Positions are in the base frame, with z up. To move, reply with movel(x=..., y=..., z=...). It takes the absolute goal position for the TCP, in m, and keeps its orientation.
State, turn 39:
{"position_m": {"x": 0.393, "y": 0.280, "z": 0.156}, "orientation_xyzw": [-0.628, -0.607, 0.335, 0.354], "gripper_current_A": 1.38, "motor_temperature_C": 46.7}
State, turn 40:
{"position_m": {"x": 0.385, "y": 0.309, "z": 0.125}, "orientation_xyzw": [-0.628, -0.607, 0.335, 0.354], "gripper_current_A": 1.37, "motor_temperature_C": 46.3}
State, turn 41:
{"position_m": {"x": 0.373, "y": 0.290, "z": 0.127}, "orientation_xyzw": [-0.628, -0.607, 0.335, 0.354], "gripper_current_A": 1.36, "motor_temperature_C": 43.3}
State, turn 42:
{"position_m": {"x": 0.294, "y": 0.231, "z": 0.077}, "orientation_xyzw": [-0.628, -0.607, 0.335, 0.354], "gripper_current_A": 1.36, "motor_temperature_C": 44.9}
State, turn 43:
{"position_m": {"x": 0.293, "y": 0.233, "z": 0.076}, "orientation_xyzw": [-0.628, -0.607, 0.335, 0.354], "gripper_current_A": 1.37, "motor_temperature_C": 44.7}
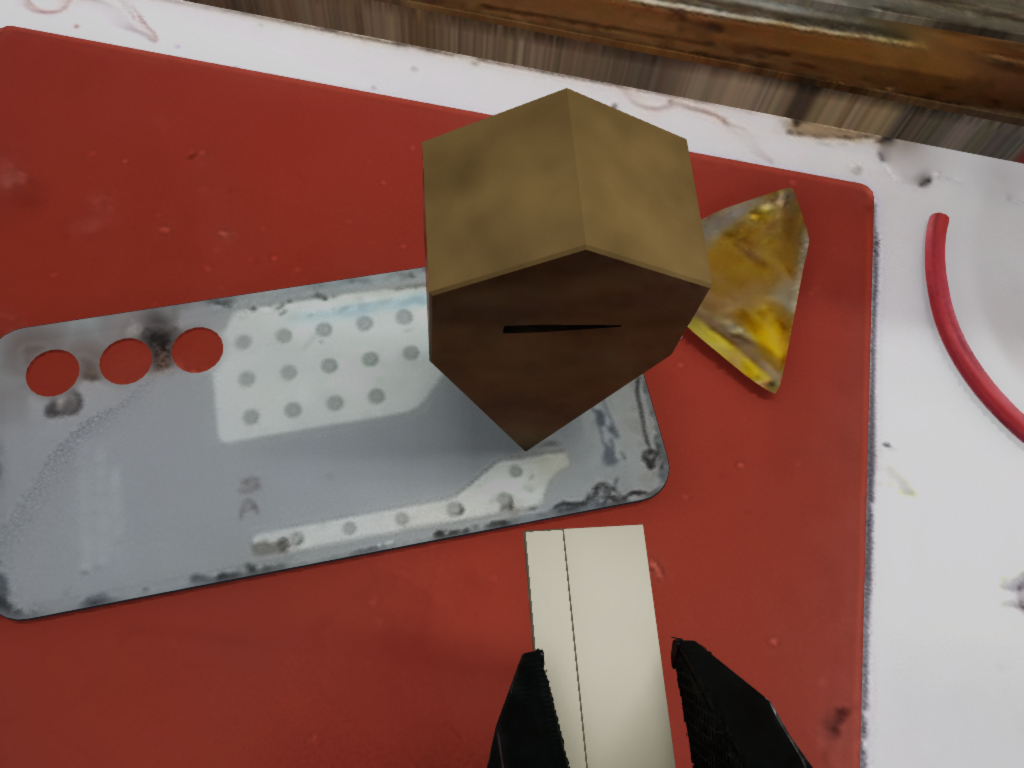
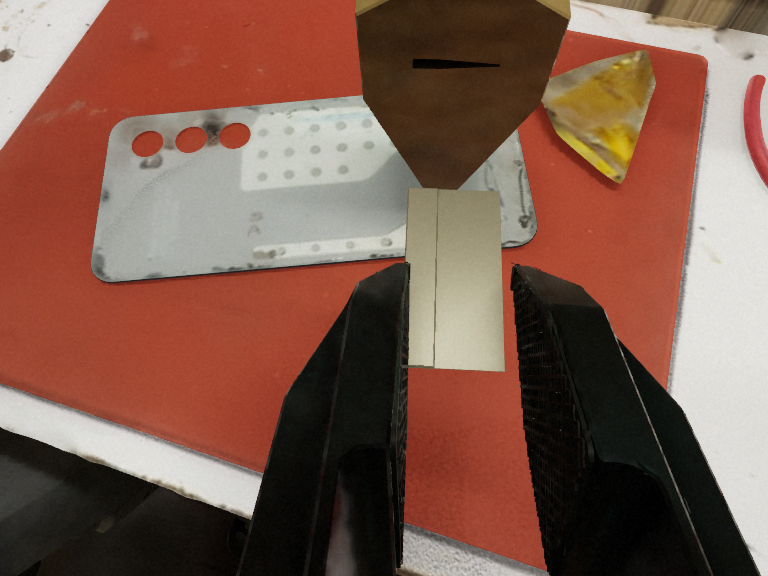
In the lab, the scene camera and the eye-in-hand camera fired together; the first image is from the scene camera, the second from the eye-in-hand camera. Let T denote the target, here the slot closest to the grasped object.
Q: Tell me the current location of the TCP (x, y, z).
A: {"x": 0.293, "y": 0.233, "z": 0.076}
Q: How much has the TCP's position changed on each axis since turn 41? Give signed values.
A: {"x": -0.080, "y": -0.057, "z": -0.051}
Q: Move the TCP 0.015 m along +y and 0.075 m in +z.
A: movel(x=0.293, y=0.248, z=0.151)
